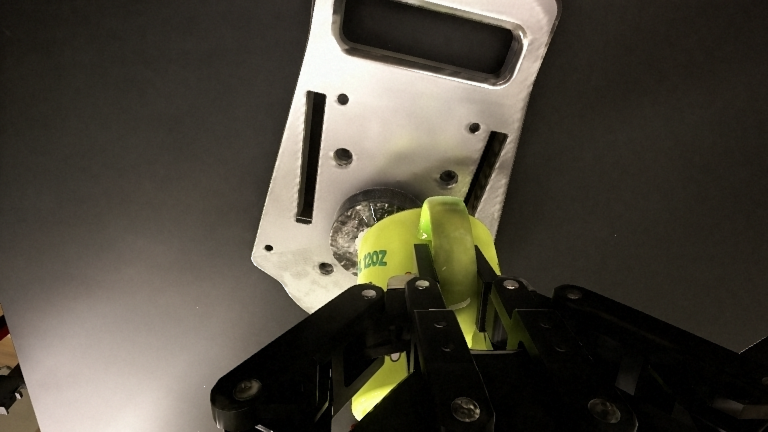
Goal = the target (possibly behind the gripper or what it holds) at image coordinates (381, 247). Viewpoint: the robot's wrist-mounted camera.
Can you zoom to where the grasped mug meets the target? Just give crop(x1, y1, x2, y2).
crop(320, 92, 660, 432)
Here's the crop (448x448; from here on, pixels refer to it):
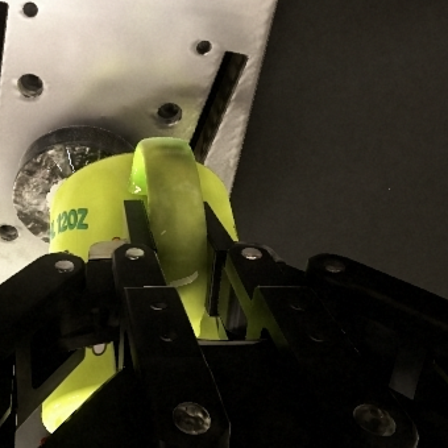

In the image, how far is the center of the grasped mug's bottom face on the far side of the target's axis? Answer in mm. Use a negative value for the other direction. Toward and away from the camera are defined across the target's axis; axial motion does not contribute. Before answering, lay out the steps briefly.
Leading end at [138, 210], target at [80, 204]
Gap along the axis ≈ 11.3 mm
Pushed straight on, it lands at [137, 196]
Its miss has a component of 8.6 px nearer to the camera
Scale that way ≈ 1.51 px/mm
Offset = 8.6 / 1.51 = 5.7 mm
Final answer: -5.7

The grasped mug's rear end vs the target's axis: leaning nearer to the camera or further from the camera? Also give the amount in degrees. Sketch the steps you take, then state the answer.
Leading end at [138, 210]
10 mm back along its center line: [140, 227]
If it were straight, that would be at [139, 224]
The difference has a component of 3.5 px further from the camera
At about 1.58 px/mm, that's 3.5 / 1.58 = 2.2 mm
Its rear end leans asin(2.2 / 10) = 13° that way, so its leading end points nearer to the camera
Final answer: 13° further

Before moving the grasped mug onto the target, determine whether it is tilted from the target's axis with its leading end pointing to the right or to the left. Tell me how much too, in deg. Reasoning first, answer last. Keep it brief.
Leading end at [138, 210]
10 mm back along its center line: [140, 227]
If it were straight, that would be at [139, 224]
The difference has a component of 0.9 px to the right
At about 2.12 px/mm, that's 0.9 / 2.12 = 0.4 mm
Its rear end leans asin(0.4 / 10) = 2° that way, so its leading end points to the left
Final answer: 2° left

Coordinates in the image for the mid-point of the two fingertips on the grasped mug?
[163, 227]
